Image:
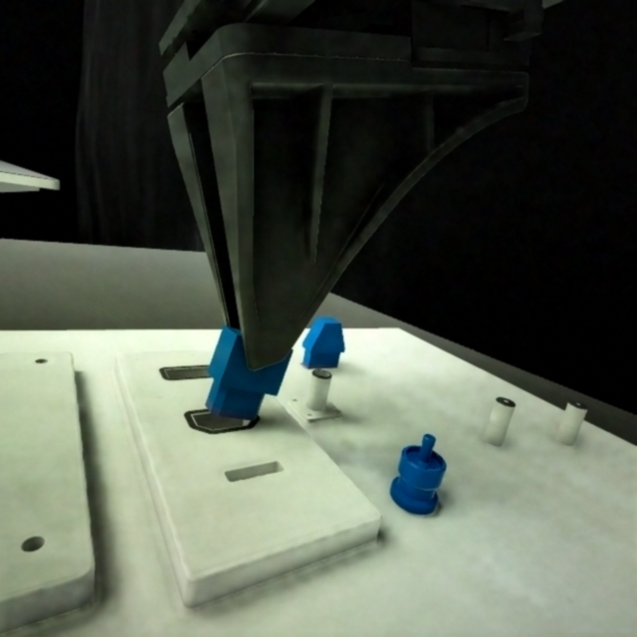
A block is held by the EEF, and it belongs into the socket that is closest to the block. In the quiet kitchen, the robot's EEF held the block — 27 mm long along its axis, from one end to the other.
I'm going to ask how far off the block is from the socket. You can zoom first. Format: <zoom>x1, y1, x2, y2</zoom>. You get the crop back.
<zoom>180, 340, 300, 460</zoom>
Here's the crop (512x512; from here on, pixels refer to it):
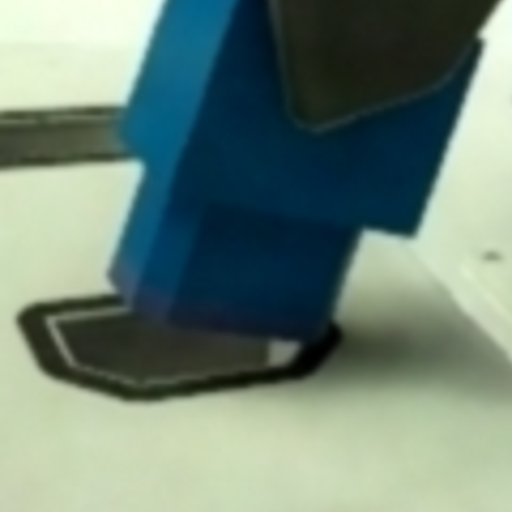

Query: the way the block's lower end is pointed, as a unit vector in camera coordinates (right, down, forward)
[-0.34, 0.94, 0.04]

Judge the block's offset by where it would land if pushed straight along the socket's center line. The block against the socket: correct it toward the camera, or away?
away

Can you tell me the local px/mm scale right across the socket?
13.2

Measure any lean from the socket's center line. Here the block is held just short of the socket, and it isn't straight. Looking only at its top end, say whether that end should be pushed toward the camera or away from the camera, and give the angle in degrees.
Toward the camera, 11°

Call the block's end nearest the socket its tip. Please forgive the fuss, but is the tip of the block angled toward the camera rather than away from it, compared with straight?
Yes

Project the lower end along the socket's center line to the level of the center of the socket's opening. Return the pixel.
(217, 347)

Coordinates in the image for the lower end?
(221, 313)

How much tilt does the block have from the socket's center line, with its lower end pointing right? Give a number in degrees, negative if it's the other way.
-12

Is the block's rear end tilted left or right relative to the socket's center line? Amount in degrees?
right, 12°

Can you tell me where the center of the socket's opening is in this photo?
(189, 337)
